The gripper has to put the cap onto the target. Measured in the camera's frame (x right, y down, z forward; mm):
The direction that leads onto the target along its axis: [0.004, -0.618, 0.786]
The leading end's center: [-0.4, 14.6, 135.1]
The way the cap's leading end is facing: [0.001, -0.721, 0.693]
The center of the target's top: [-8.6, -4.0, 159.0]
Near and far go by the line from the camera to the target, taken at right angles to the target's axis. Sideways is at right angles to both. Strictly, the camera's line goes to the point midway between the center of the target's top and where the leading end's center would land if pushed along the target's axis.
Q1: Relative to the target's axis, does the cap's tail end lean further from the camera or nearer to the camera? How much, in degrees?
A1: Further, 8 degrees
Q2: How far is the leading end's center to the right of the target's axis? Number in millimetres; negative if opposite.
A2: 8
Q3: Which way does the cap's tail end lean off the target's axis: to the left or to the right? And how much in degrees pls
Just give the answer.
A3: Right, 1 degree
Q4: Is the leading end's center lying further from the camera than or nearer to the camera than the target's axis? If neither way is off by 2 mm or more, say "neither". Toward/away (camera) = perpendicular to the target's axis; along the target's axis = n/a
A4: neither
